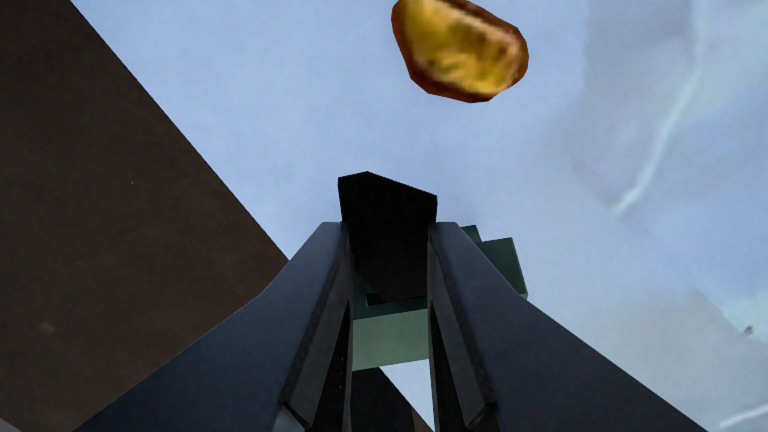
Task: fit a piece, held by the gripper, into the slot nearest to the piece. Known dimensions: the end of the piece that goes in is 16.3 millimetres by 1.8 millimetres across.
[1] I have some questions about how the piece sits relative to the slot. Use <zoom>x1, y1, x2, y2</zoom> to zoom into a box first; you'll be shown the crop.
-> <zoom>260, 120, 520, 380</zoom>
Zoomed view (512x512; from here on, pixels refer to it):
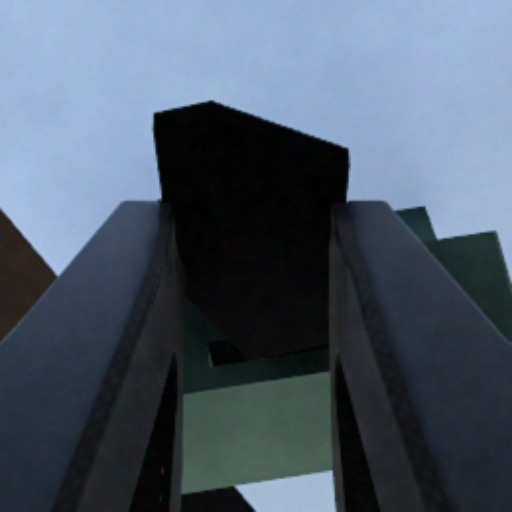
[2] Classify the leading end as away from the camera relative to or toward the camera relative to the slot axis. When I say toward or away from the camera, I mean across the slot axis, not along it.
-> Toward
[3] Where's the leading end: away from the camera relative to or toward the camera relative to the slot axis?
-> Toward
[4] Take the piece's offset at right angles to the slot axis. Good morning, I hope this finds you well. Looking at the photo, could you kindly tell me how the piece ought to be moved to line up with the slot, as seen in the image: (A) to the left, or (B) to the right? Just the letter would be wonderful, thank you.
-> B
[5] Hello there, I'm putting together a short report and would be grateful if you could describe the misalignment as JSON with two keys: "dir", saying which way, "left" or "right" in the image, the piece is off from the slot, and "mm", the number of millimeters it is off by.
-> {"dir": "left", "mm": 1.3}
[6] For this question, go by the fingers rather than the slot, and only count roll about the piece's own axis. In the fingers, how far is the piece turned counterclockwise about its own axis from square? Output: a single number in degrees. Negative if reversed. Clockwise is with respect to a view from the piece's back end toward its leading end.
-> 0
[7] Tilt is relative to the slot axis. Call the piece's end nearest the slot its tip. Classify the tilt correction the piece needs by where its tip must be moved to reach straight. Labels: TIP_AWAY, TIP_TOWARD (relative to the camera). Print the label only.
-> TIP_AWAY
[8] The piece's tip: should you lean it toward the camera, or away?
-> away
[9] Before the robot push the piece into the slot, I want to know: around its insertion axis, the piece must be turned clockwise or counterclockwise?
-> Counterclockwise
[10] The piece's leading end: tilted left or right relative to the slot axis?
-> Right
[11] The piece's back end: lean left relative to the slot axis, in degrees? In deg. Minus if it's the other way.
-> 4
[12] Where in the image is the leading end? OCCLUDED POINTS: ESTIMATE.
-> (276, 351)
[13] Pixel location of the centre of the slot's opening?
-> (288, 342)
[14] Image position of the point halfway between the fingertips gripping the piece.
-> (255, 256)
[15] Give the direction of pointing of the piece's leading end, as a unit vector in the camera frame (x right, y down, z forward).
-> [0.15, 0.63, 0.76]
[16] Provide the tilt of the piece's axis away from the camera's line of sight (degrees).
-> 33°
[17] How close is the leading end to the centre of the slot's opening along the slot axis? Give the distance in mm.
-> 3.0 mm
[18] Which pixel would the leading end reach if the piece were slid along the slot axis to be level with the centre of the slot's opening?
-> (278, 363)
